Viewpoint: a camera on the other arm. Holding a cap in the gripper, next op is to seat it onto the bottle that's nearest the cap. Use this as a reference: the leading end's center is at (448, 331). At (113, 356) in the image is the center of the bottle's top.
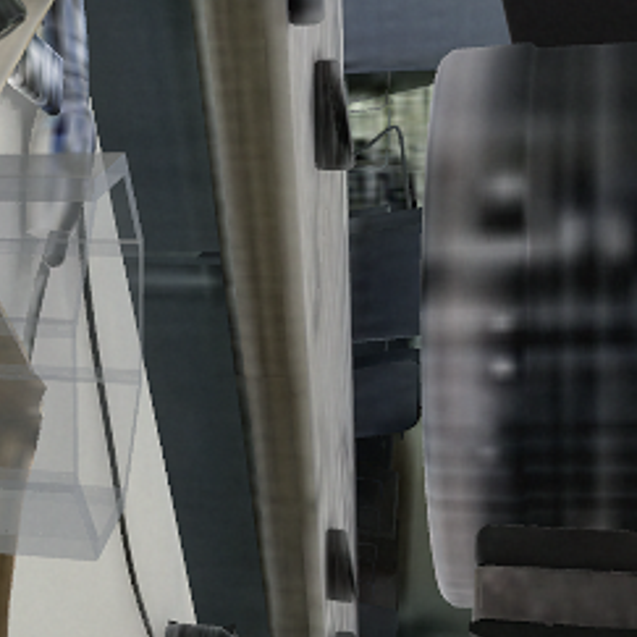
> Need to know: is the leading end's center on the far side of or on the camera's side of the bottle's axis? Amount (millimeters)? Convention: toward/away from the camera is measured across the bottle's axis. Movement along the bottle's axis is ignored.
Camera's side, 3 mm

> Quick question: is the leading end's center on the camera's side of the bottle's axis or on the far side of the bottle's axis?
Camera's side

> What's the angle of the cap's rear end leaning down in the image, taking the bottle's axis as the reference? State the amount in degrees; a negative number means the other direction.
-3

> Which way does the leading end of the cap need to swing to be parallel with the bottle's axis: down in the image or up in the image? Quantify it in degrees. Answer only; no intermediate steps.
Up, 3°
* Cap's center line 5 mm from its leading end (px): (543, 329)
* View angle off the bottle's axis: 80°
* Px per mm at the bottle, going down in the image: 15.5
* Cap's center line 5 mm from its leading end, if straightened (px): (543, 333)
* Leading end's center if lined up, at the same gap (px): (446, 367)
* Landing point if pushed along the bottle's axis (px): (104, 323)
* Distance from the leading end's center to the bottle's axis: 4 mm
